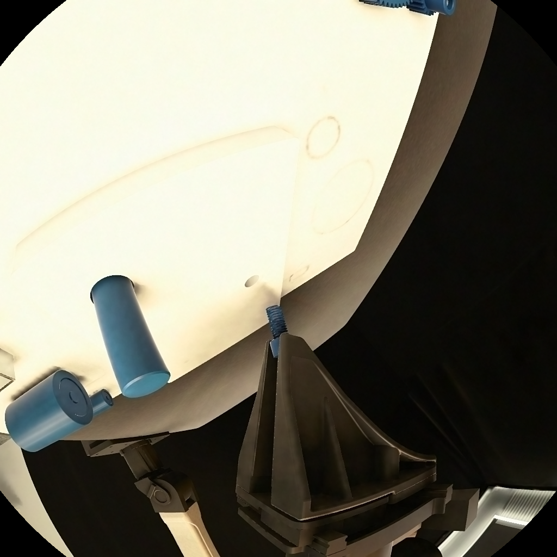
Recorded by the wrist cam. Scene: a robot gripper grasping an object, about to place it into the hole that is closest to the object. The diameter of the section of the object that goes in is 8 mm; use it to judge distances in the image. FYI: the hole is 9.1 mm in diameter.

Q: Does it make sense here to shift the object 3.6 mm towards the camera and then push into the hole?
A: No. Tilt the object's tail end 22 degrees right, pivoting on its leading end. Then make that move, and push it straight in.

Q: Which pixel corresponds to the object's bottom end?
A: [273, 307]

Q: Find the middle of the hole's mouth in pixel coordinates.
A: [252, 281]

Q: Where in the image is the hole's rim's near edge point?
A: [249, 278]

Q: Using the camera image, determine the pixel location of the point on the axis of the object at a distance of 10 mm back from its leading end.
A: [278, 325]

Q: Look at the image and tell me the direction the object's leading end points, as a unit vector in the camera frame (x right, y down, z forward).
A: [-0.26, -0.87, 0.42]

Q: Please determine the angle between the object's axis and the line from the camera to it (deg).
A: 72 degrees

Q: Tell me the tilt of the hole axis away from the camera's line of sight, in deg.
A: 62 degrees

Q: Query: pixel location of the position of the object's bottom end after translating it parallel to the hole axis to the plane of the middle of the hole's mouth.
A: [254, 283]

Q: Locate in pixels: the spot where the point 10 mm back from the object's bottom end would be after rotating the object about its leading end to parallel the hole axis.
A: [284, 322]

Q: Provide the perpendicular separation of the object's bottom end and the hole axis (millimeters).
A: 3.6 mm
